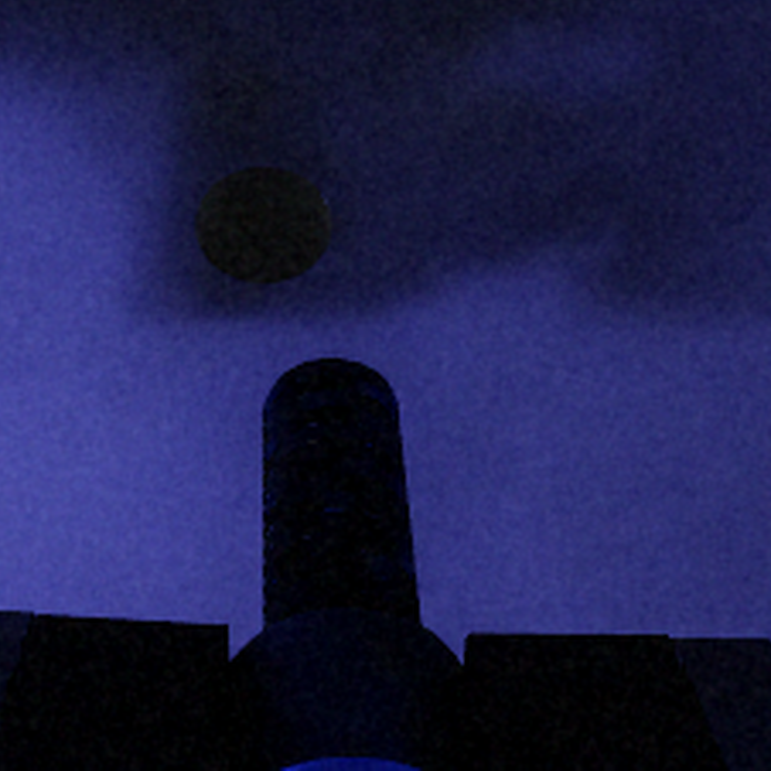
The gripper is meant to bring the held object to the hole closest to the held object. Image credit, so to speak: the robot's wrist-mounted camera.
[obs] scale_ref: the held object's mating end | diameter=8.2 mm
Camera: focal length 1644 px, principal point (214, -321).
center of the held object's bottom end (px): (330, 405)
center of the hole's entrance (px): (263, 226)
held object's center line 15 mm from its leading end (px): (338, 615)
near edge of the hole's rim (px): (260, 168)
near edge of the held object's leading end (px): (328, 350)
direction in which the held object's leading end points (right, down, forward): [0.04, -0.31, 0.95]
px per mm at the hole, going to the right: 15.0
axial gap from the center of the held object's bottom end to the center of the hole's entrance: 11.5 mm
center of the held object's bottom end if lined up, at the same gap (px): (266, 346)
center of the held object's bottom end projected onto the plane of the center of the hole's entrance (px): (321, 282)
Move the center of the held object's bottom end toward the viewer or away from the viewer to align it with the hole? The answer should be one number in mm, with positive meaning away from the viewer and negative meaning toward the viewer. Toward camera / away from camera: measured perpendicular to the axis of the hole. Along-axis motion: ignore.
-4.6
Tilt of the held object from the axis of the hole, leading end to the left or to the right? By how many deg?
1° right
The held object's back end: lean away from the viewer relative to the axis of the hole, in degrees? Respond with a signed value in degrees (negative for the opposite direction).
0
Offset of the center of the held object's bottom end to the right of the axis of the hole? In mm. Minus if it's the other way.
3.7
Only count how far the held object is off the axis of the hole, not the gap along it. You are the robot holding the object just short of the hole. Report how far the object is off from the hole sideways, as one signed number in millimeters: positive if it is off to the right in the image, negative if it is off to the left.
+3.7 mm
